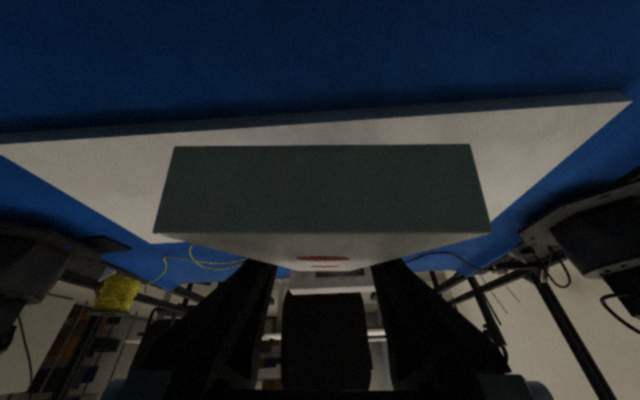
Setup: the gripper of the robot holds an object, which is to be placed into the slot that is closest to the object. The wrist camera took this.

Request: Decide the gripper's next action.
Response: Swing the object's back end 15° away from the camera, pivoting on its leading end. Roll it 2° counterclockwise, as seen from its back end. Shift the object 0.0172 m right and 0.0046 m away from the camera. Then guide it straight in.
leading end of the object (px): [324, 263]
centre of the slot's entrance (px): [339, 267]
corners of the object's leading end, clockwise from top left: [299, 255], [348, 255], [349, 271], [299, 271]
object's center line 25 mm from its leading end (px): [324, 261]
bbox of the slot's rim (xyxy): [314, 258, 364, 277]
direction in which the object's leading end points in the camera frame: [0.02, 0.33, 0.94]
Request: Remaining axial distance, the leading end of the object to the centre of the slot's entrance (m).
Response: Can't tell exactly at this size: about 0.0090 to 0.0380 m. A closer look would settle it.
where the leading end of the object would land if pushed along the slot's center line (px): [324, 270]
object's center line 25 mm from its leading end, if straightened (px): [323, 255]
